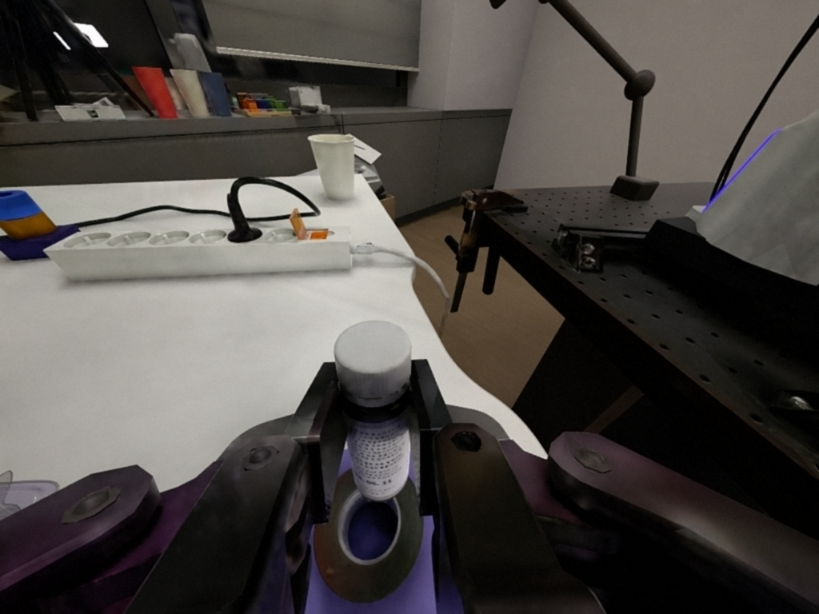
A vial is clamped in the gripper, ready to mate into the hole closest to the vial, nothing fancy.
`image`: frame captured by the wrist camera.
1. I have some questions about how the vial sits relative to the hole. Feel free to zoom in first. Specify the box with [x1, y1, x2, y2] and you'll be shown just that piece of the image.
[150, 280, 480, 610]
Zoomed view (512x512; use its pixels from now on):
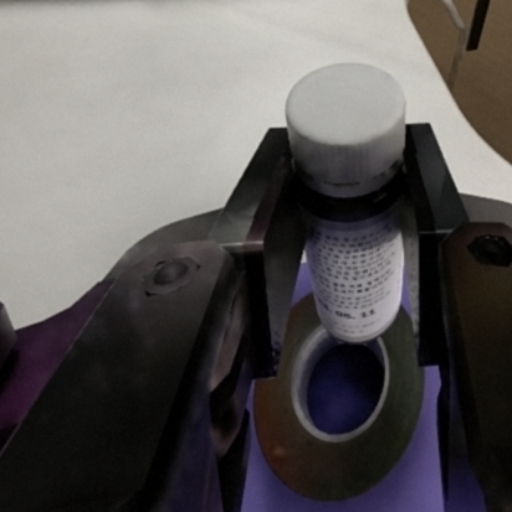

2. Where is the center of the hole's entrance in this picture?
(340, 373)

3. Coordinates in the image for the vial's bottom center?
(359, 297)

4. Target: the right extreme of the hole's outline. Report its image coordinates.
(384, 373)

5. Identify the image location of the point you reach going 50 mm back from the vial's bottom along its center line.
(352, 193)

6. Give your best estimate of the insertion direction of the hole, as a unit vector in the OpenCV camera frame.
[-0.04, 0.76, 0.65]

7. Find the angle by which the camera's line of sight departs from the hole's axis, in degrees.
11 deg

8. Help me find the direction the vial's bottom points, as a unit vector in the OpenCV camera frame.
[-0.03, 0.82, 0.57]

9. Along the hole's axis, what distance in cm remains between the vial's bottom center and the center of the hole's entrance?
Hard to tell when looking along the axis: roughly 1.90 to 3.60 cm. A side view would settle it.

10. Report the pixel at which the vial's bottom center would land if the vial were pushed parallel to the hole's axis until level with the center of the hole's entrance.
(362, 325)

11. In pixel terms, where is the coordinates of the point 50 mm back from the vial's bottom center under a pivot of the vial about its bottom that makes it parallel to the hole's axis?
(351, 214)

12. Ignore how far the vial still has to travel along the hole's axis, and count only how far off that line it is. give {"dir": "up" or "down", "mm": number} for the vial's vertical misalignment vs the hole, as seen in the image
{"dir": "up", "mm": 12.5}

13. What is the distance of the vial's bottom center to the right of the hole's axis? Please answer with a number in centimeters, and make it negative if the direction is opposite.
0.56

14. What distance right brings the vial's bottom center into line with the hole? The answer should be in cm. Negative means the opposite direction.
-0.56

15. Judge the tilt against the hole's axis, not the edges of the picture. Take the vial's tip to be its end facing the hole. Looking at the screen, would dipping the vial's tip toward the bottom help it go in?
No

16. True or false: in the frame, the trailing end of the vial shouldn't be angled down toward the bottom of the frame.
False
